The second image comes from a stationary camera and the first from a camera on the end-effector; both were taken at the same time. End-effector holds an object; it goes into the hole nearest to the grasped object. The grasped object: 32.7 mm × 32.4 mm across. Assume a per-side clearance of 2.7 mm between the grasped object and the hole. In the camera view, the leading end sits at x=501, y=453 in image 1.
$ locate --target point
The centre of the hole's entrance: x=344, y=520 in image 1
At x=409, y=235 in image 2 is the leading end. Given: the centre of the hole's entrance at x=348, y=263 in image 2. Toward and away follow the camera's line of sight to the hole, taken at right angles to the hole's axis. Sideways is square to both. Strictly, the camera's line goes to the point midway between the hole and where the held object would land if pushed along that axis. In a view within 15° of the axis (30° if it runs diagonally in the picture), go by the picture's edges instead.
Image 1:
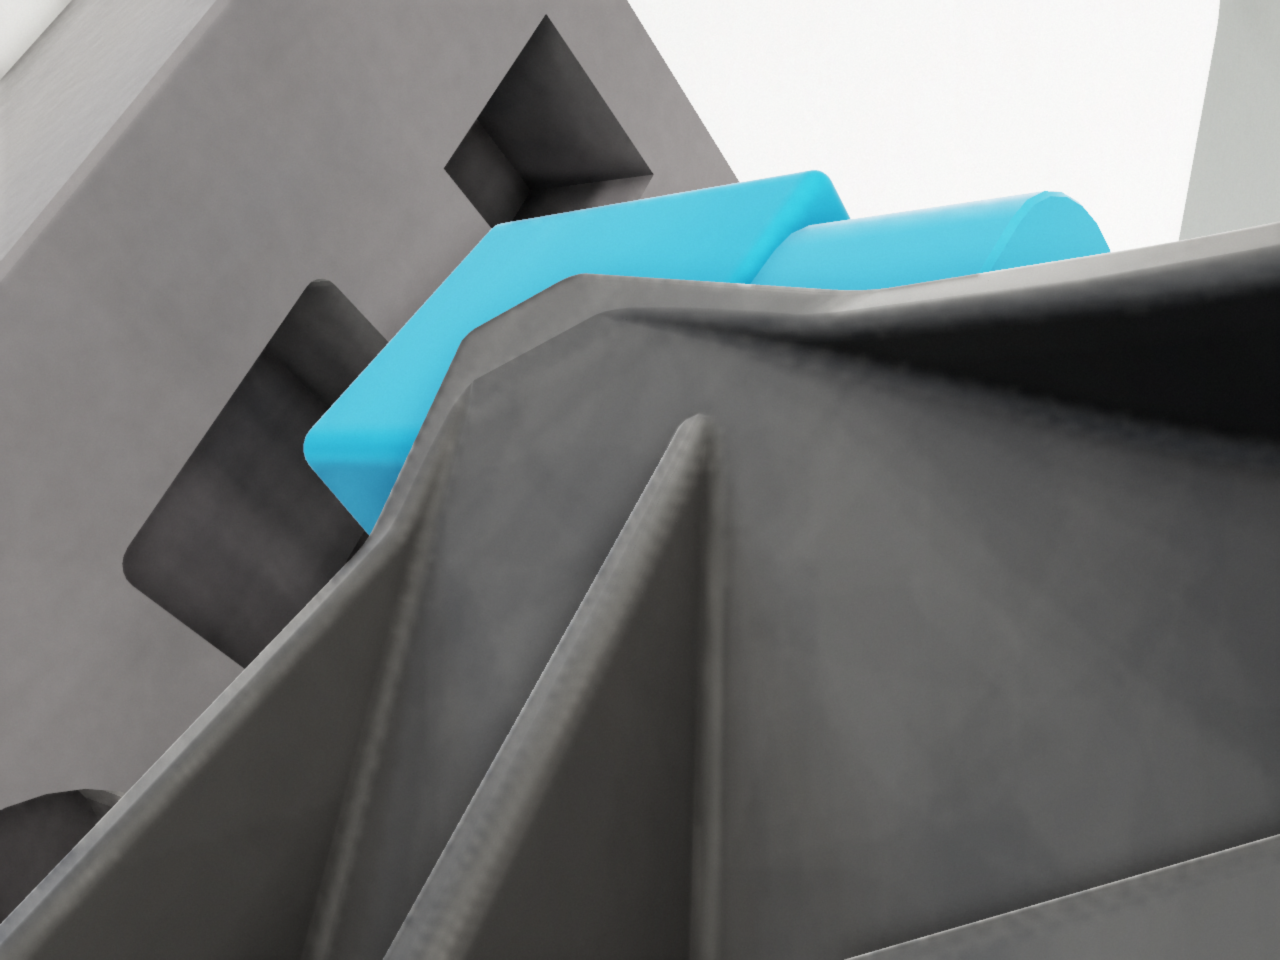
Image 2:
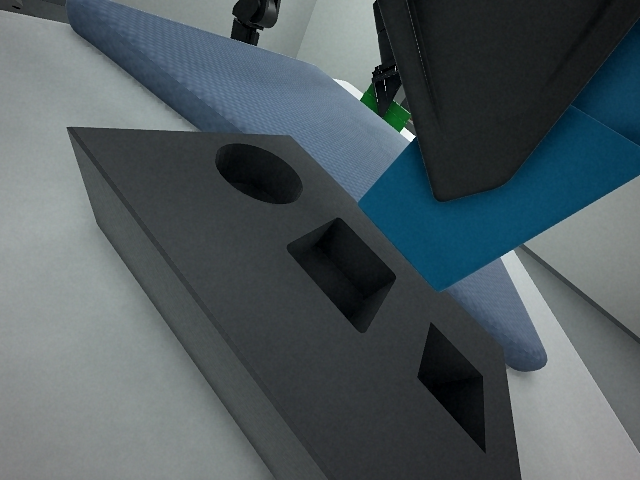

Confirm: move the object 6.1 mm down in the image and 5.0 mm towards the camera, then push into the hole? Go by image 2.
No. That move goes the wrong way. Swing the object's back end 5° towards the camera, pivoting on its leading end. Turn it 9° counterclockwise, as seen from its back end. Move the object 6.1 mm up in the image and 5.0 mm towards the camera. Then push it straight in.
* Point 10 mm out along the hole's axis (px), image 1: x=405, y=526
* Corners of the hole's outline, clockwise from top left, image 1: x=319, y=268, x=520, y=483, x=368, y=760, x=111, y=570
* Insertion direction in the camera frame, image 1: [-0.77, -0.04, 0.64]
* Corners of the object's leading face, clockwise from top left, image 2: x=354, y=202, x=392, y=198, x=454, y=260, x=438, y=295
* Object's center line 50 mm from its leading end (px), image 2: x=614, y=65
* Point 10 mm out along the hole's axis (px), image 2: x=364, y=249
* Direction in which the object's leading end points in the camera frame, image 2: [-0.52, 0.63, 0.57]
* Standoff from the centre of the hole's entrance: 23.6 mm
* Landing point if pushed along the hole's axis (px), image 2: x=364, y=270
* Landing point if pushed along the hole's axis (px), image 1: x=347, y=447

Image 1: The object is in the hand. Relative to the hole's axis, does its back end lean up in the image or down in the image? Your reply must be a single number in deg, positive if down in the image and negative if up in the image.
-2

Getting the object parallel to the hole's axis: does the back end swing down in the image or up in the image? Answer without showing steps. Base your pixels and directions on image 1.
Down
